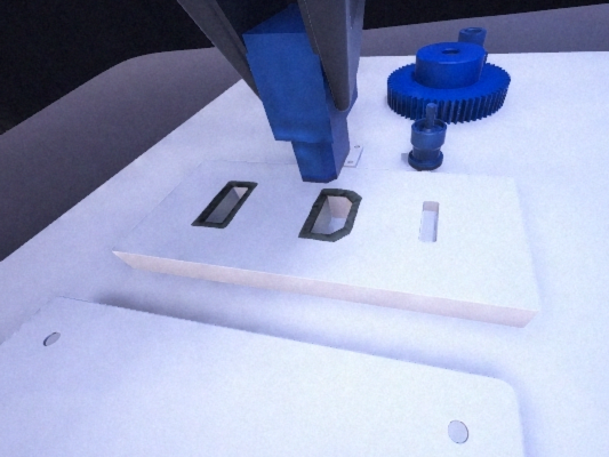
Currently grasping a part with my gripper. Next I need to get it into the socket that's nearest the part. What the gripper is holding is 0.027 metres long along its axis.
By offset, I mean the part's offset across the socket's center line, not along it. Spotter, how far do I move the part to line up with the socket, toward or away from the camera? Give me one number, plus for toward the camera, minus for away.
-2.5 mm
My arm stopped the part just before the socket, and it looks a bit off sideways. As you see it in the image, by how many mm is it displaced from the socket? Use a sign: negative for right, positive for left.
-1.7 mm
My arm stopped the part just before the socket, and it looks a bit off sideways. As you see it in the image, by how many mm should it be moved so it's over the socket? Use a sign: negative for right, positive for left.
+1.7 mm
